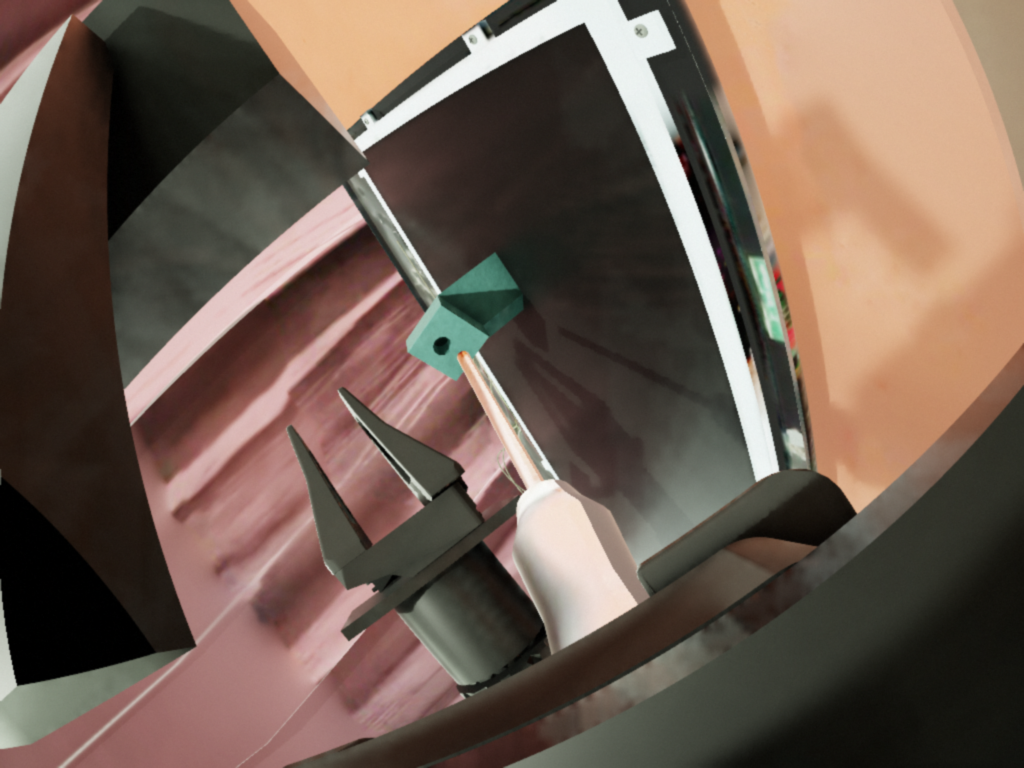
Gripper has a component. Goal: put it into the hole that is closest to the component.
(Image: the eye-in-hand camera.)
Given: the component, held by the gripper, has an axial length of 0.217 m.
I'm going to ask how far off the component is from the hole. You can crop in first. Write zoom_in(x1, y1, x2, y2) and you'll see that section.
zoom_in(410, 310, 510, 410)
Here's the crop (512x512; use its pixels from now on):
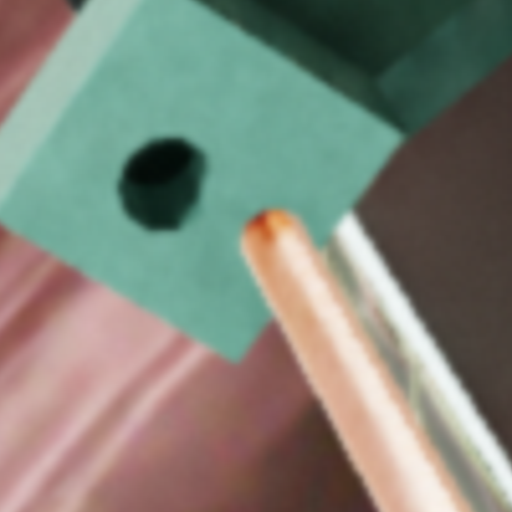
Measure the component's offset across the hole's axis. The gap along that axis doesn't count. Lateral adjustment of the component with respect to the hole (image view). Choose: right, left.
Left
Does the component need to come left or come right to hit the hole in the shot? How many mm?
Left, 7.5 mm
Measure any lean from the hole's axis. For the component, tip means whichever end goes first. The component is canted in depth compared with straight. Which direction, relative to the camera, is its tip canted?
Toward the camera
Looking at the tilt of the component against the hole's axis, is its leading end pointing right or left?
Left
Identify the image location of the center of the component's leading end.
(272,238)
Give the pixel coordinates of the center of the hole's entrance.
(166,184)
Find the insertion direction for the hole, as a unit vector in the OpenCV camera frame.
[-0.24, -0.40, 0.89]
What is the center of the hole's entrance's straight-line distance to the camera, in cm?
26.5 cm
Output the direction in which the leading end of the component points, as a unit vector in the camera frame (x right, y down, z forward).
[-0.29, -0.47, 0.83]
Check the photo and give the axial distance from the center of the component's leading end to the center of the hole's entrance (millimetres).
21.7
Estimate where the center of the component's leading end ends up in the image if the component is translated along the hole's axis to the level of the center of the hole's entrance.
(239,160)
